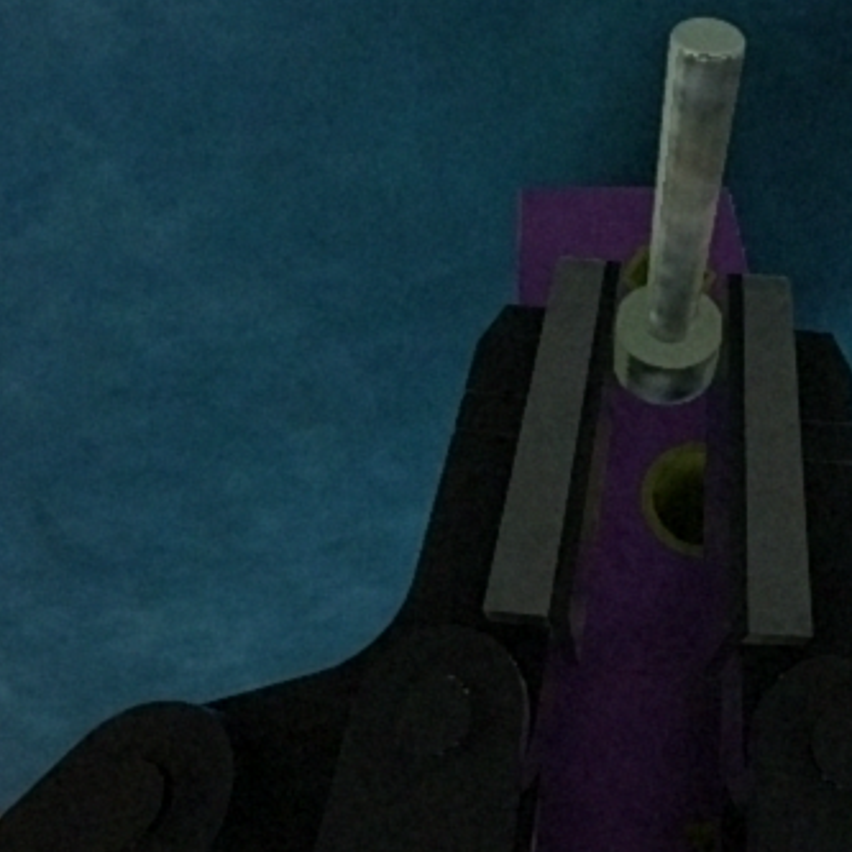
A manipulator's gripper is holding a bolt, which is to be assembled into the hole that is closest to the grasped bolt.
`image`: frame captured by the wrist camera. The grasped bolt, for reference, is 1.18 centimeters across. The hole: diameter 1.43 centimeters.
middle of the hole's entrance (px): [701, 497]
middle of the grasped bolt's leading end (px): [664, 363]
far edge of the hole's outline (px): [709, 453]
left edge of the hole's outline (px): [653, 486]
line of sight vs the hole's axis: 26°
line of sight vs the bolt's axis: 35°
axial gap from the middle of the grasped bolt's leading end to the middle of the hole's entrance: 30.1 mm
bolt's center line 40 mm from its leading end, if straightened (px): [707, 59]
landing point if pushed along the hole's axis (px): [647, 479]
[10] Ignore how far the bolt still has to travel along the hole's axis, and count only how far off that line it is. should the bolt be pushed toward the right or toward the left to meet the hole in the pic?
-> toward the right
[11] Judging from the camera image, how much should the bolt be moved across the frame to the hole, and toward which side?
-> 8.3 mm toward the right
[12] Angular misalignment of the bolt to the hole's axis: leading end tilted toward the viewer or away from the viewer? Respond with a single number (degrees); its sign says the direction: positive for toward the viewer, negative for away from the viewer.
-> 0
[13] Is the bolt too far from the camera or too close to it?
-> Too far from the camera, by 0.9 mm.
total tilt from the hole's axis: 0°
